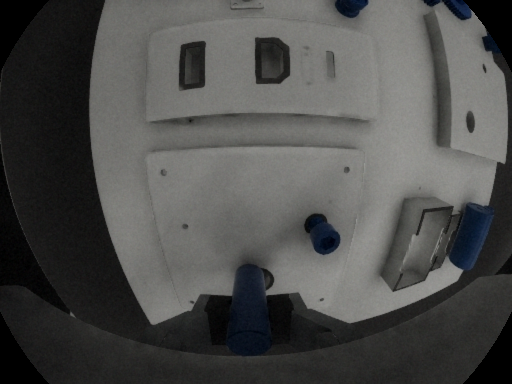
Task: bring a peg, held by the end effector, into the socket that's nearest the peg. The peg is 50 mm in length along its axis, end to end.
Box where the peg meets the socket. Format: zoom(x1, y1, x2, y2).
zoom(170, 200, 340, 370)
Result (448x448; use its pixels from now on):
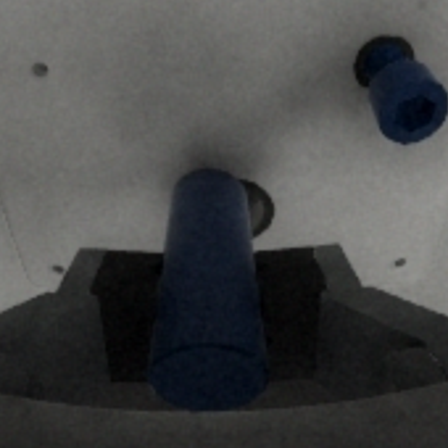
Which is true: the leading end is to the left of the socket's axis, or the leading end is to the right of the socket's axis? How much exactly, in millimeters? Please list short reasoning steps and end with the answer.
Leading end at [208, 199], socket at [226, 213]
Gap along the axis ≈ 4.1 mm
Pushed straight in, it lands at [208, 187]
Its miss has a component of 18.0 px left
Scale that way ≈ 4.48 px/mm
Offset = 18.0 / 4.48 = 4.0 mm
So: 4.0 mm left
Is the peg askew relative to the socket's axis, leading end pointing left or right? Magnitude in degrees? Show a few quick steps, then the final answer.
Leading end at [208, 199]
30 mm back along its center line: [208, 291]
If it were straight, that would be at [206, 312]
The difference has a component of 2.8 px right
At about 6.09 px/mm, that's 2.8 / 6.09 = 0.5 mm
Its rear end leans asin(0.5 / 30) = 1° that way, so its leading end points left
So: 1° left
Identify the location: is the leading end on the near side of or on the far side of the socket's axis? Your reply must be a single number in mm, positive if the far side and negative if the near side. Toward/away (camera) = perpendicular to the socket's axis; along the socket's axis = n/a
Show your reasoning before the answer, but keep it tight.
Leading end at [208, 199], socket at [226, 213]
Gap along the axis ≈ 4.1 mm
Pushed straight in, it lands at [208, 187]
Its miss has a component of 26.3 px to the near side
Scale that way ≈ 3.22 px/mm
Offset = 26.3 / 3.22 = 8.2 mm
So: -8.2
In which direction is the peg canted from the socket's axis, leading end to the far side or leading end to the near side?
Far side
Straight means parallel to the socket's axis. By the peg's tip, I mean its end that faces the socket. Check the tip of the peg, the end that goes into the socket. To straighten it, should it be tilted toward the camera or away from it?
Toward the camera
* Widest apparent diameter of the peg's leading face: 76 px
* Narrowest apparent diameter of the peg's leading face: 63 px
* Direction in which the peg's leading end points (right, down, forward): [-0.03, -0.12, 0.99]
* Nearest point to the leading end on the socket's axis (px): [227, 226]
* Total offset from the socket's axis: 9.1 mm
